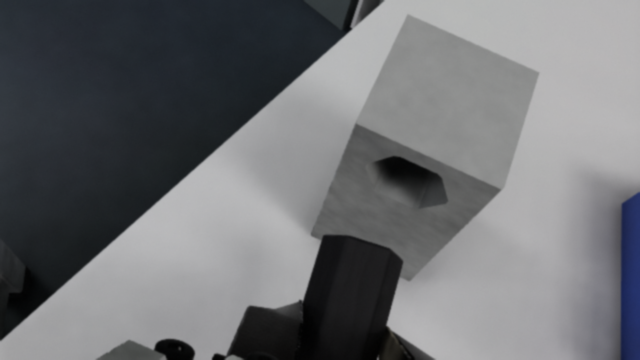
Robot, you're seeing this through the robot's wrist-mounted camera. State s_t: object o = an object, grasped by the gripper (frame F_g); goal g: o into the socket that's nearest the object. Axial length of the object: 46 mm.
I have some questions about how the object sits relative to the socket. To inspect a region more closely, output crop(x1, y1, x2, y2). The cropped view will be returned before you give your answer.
crop(240, 60, 540, 360)
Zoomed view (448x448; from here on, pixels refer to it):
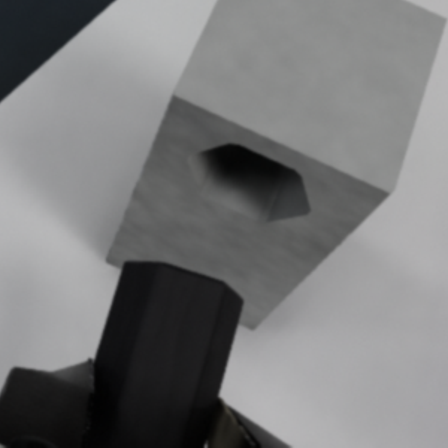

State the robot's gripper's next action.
Swing the object's back end 6 degrees to the left and 15 degrees toward the viewer, pivoting on its leading end. Shift the object 4.2 mm to the right and 6.6 mm toward the viewer. Then push it straight in.
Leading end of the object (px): [184, 277]
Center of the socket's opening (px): [248, 185]
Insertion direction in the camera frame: [0.39, -0.80, 0.46]
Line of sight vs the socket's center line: 59 degrees
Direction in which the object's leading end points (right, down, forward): [0.29, -0.93, 0.24]
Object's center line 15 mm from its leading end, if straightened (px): [153, 353]
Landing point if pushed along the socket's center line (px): [220, 193]
